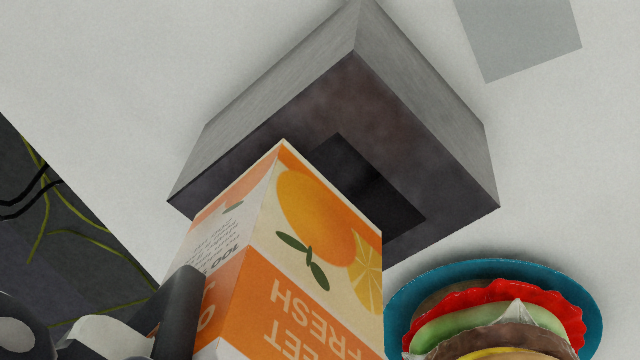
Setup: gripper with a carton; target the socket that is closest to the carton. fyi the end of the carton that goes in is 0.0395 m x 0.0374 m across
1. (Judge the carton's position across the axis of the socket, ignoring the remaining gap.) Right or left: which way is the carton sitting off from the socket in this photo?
left

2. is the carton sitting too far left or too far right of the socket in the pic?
too far left

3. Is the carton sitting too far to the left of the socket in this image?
Yes

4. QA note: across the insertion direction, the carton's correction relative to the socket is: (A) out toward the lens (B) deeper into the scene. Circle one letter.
B

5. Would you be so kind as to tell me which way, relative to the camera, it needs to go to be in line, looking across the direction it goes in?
Away from the camera

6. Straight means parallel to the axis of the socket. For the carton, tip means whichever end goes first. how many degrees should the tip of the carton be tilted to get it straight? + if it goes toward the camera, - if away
+8°
